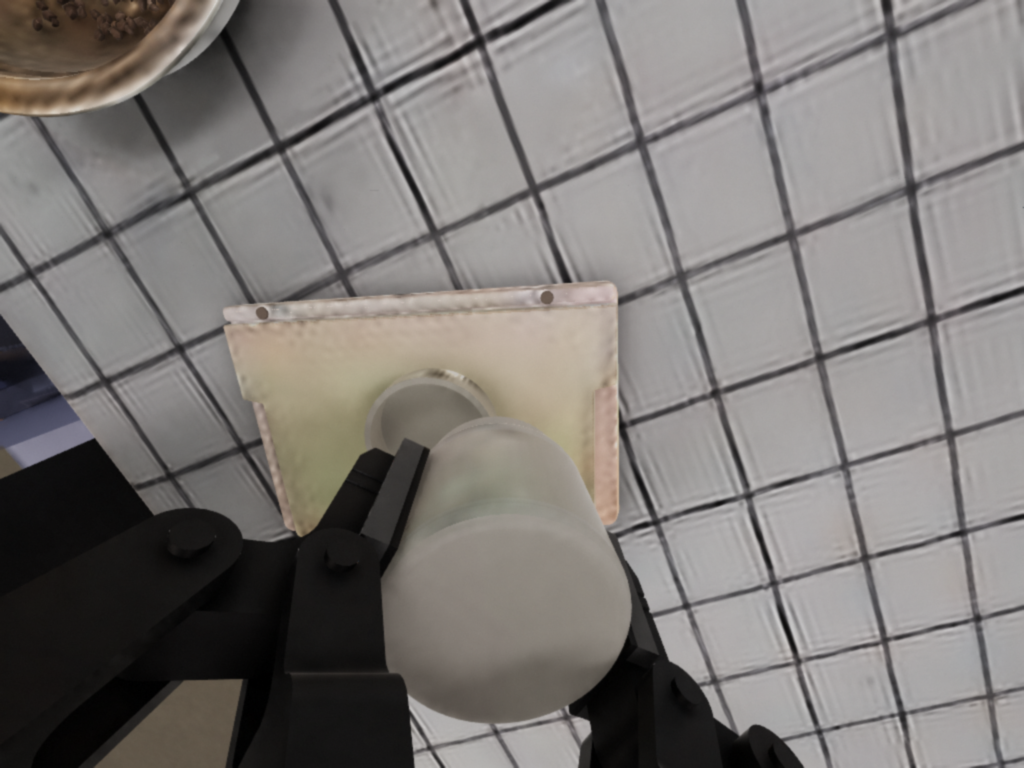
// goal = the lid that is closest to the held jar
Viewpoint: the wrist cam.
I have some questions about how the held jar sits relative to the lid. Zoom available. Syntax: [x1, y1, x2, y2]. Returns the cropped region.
[250, 240, 660, 650]
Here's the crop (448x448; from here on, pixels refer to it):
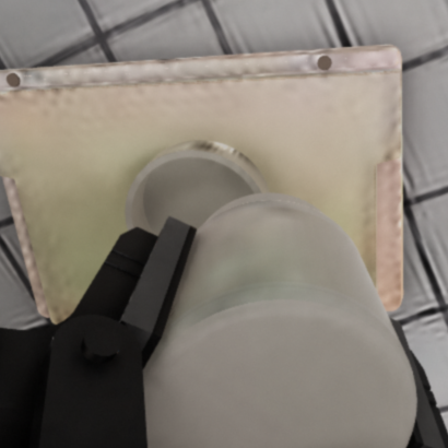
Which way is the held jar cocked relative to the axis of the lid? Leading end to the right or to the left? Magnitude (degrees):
6 degrees left
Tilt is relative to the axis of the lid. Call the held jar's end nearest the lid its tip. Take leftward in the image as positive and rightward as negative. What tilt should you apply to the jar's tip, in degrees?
-6°
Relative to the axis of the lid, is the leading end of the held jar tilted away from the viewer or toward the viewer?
Away
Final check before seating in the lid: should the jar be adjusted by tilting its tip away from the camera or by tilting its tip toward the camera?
It should be adjusted by tilting its tip 4° toward the camera.
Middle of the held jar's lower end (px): [268, 265]
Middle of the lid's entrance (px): [196, 219]
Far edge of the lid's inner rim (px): [178, 274]
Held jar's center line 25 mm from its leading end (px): [271, 320]
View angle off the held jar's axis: 28 degrees
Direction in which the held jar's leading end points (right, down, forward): [-0.07, -0.27, 0.96]
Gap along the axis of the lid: 25.5 mm
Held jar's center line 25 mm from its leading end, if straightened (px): [257, 323]
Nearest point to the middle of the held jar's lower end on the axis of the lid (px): [174, 259]
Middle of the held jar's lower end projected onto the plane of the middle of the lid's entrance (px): [275, 225]
